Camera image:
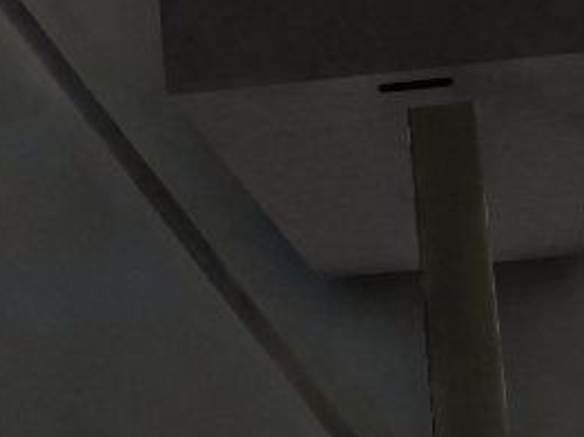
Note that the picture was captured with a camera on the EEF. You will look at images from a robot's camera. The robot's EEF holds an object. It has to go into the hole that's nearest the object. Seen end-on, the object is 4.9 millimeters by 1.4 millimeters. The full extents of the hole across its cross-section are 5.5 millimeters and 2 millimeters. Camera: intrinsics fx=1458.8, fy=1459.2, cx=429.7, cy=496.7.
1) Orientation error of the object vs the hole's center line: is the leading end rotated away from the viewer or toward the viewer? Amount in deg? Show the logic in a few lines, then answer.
If it were straight, the object would be seen about 72° from end-on
It's seen about 59° from end-on
Its tail end leans 72 - 59 = 13° toward the viewer, so its leading end points away from the viewer
Answer: 13° away
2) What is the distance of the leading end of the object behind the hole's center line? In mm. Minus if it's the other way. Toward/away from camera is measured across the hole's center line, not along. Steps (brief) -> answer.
Leading end at (441, 109), hole at (415, 85)
Gap along the axis ≈ 3.3 mm
Pushed straight in, it lands at (438, 63)
Its miss has a component of 20.0 px toward the viewer
Scale that way ≈ 4.73 px/mm
Offset = 20.0 / 4.73 = 4.2 mm
Answer: -4.2
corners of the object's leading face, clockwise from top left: (405, 108), (476, 100), (477, 110), (407, 118)
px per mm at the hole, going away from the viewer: 4.5
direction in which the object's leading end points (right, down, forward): [-0.08, -0.95, 0.29]
